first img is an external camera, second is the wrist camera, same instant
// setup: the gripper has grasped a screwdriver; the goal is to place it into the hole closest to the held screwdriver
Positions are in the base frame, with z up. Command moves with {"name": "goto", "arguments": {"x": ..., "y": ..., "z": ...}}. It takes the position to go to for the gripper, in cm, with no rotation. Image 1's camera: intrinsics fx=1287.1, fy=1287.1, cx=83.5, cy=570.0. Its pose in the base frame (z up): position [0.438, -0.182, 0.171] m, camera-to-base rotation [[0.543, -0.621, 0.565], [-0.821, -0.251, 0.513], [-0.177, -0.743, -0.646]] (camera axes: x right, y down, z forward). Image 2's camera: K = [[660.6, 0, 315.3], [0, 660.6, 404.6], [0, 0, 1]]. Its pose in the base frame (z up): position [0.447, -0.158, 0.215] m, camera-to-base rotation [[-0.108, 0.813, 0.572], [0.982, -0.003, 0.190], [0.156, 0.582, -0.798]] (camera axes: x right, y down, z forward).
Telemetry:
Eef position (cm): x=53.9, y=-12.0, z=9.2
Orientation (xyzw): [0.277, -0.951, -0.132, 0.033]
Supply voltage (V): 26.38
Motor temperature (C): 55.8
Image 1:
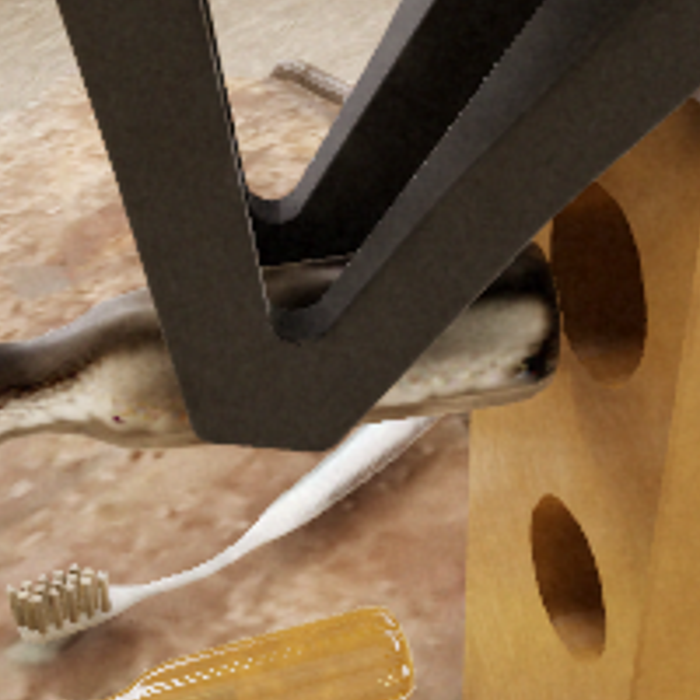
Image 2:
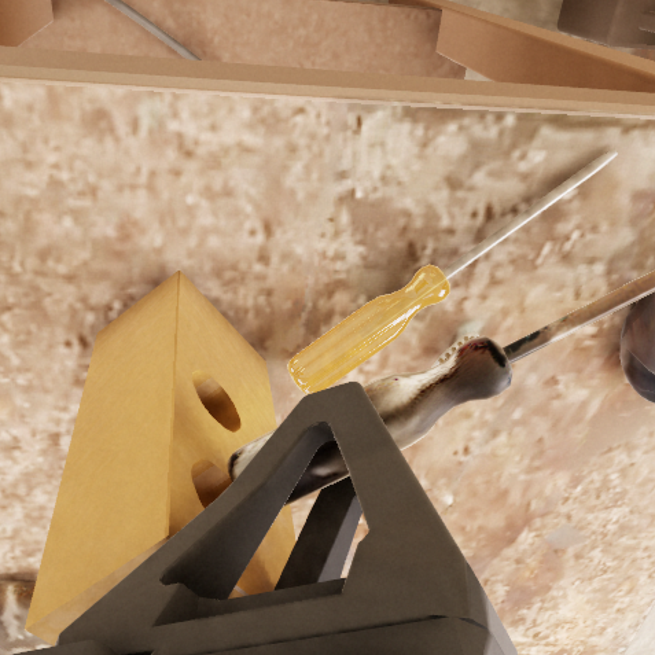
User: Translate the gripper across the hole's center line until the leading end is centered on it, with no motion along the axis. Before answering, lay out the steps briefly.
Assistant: Now at x=53.9, y=-12.0, z=9.2
Move by x=-0.3, y=-0.3, z=0.5
x: 53.9 - 0.3 = 53.6
y: -12.0 - 0.3 = -12.3
z: 9.2 + 0.5 = 9.7
=> {"name": "goto", "arguments": {"x": 53.6, "y": -12.3, "z": 9.7}}
